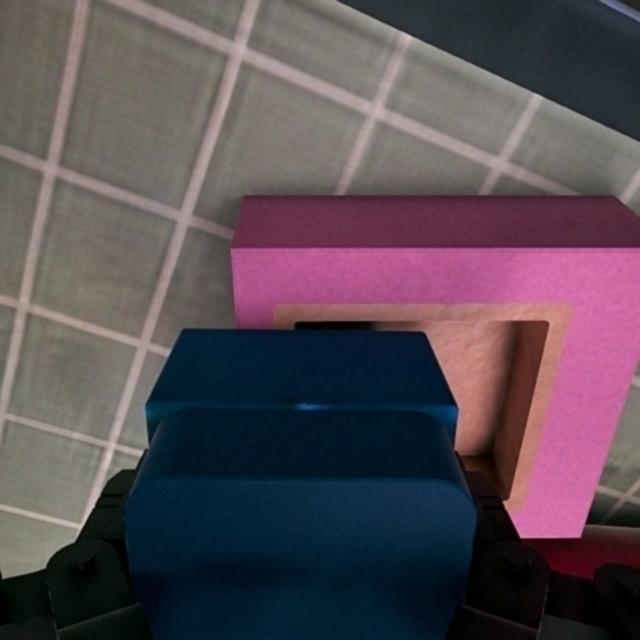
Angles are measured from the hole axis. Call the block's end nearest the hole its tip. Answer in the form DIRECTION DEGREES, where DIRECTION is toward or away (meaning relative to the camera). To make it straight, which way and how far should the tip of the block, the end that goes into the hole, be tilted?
toward 10

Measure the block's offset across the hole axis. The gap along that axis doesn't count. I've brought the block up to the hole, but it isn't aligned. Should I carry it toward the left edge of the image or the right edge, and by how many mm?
The right edge, 30.6 mm

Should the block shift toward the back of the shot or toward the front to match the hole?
Toward the back

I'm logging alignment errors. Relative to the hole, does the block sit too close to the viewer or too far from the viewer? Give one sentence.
It sits too close to the viewer.
